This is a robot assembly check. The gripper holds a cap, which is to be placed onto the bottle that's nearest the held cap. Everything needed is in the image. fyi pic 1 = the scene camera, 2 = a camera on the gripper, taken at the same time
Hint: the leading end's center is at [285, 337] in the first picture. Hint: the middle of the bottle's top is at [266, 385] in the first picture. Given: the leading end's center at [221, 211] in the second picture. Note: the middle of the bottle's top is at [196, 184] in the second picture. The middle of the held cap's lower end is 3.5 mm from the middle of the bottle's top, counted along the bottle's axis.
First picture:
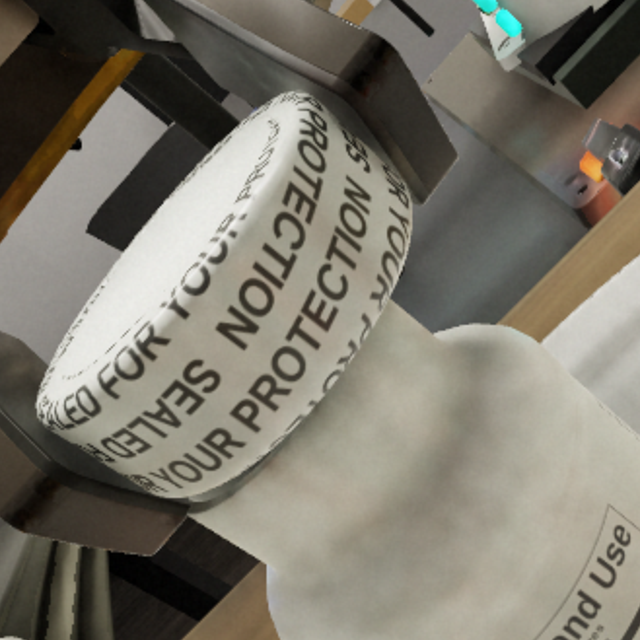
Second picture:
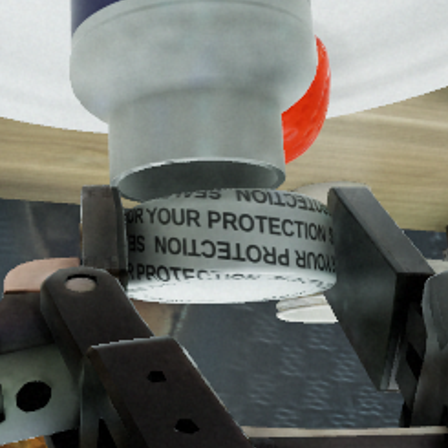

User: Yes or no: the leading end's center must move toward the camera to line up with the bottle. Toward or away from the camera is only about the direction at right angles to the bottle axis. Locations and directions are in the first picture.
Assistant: no
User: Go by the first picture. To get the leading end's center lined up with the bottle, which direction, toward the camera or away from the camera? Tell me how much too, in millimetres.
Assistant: away, 7 mm
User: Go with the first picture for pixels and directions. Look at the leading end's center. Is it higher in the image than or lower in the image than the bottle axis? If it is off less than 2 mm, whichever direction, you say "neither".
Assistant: higher
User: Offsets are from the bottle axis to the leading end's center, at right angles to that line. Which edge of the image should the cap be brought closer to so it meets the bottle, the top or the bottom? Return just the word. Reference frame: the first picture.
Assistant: bottom
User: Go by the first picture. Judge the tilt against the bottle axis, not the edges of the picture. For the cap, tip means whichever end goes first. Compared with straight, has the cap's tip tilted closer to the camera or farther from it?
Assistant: Farther from the camera.
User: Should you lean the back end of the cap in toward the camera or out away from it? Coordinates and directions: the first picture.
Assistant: away
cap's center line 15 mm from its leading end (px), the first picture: [165, 245]
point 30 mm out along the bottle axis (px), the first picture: [22, 210]
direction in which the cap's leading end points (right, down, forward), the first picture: [0.69, 0.58, 0.43]
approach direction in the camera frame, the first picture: [0.71, 0.58, 0.41]
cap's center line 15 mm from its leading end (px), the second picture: [226, 290]
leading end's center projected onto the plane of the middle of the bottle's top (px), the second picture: [220, 193]
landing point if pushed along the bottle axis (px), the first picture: [311, 357]
